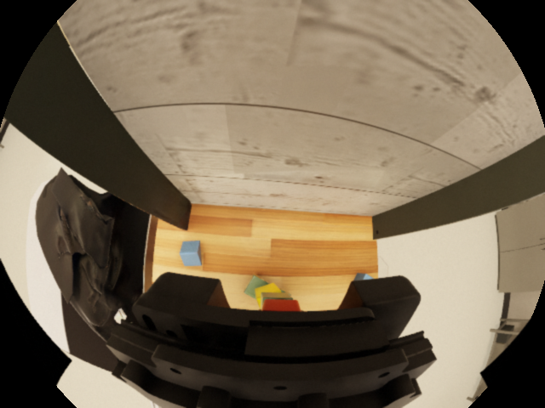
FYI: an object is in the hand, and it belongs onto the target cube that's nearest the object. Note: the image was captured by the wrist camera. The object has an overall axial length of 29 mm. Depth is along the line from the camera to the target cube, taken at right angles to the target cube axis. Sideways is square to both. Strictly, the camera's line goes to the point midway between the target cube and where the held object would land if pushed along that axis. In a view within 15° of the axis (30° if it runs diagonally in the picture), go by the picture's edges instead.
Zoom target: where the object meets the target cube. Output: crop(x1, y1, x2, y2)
crop(240, 260, 340, 360)
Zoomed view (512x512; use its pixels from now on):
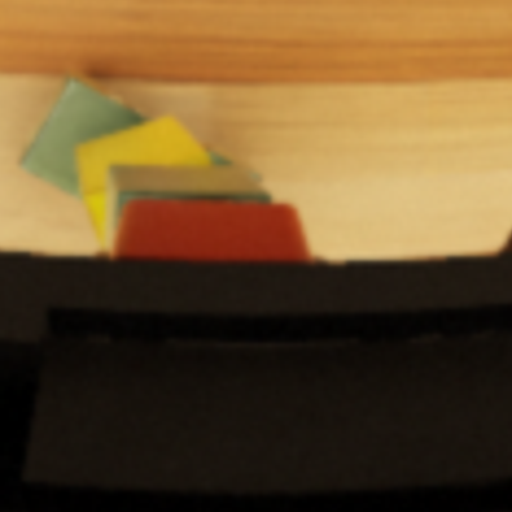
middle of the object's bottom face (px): (207, 278)
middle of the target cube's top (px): (192, 266)
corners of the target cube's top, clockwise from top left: (116, 191), (274, 193), (265, 334), (109, 335)
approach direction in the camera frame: [-0.12, 0.26, 0.96]
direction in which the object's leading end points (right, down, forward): [0.04, 0.18, 0.98]

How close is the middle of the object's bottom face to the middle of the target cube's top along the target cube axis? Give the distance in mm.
Hard to tell at this size: roughly 0 to 21 mm. A closer look would settle it.
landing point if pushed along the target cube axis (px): (192, 250)

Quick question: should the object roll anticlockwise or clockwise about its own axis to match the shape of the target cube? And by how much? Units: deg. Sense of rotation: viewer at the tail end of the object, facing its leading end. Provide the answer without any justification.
1 deg clockwise

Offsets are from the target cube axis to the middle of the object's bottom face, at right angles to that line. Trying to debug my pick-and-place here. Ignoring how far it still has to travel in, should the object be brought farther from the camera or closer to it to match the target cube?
Farther

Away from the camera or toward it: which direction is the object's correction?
Away from the camera.

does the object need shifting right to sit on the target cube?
no

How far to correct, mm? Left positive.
1 mm

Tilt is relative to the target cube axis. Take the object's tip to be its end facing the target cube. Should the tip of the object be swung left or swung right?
It should be swung left.

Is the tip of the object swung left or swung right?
It's swung right.
